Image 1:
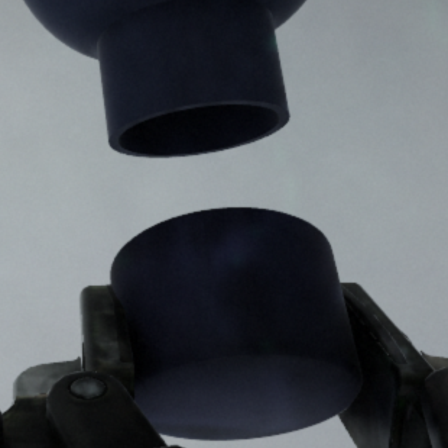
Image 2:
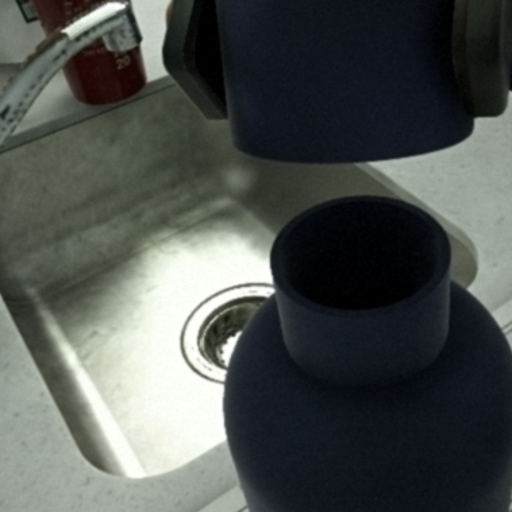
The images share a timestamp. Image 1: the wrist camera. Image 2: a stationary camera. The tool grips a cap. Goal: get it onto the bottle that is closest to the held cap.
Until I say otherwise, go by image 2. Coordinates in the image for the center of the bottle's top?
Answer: (359, 251)
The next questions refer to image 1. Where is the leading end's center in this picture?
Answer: (218, 265)
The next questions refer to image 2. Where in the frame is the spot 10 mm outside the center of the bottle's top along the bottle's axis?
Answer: (356, 213)
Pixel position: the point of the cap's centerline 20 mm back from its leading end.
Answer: (345, 19)
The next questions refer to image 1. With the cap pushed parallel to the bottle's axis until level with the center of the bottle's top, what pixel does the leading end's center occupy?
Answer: (198, 131)
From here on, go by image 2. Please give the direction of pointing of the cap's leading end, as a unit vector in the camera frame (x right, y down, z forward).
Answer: [0.07, 0.94, 0.33]
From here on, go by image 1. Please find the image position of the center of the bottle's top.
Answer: (197, 132)
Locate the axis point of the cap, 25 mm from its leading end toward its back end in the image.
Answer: (236, 388)
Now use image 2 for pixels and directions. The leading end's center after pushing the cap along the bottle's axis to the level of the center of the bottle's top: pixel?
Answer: (360, 250)
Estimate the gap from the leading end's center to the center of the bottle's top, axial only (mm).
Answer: 27.3 mm
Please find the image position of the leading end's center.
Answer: (351, 137)
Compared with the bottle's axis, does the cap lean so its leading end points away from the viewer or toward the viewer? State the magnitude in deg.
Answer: Toward, 22 deg
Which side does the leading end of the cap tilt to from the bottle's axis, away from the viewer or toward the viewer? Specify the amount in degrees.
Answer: Toward, 22 deg
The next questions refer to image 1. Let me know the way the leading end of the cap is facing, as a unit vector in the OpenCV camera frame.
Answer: [-0.01, -0.80, 0.59]
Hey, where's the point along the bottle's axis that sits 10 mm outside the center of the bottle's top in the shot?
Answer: (204, 179)
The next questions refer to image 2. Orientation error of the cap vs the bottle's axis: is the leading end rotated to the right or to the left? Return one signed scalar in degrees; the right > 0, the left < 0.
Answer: -1
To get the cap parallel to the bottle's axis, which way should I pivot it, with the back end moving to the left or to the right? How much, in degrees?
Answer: Left, 1 deg
